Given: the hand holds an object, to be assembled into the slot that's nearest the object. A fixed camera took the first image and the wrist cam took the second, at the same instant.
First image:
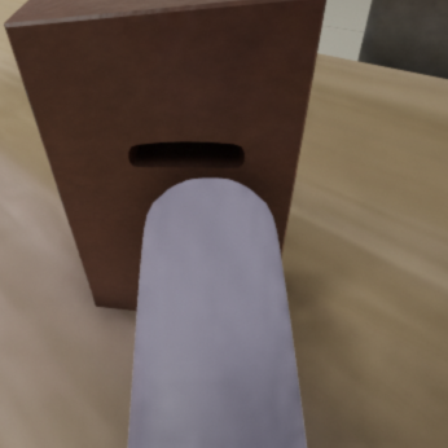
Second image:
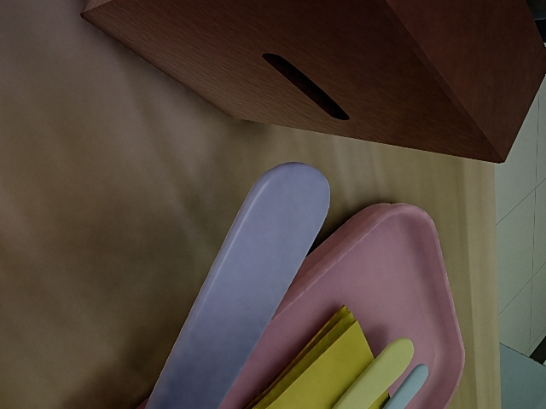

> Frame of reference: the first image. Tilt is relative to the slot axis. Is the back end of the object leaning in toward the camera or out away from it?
away

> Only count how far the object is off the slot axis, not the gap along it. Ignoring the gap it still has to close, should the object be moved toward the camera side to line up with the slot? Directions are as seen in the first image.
No

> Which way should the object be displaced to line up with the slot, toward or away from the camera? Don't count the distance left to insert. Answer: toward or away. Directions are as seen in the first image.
away

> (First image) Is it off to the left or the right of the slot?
right
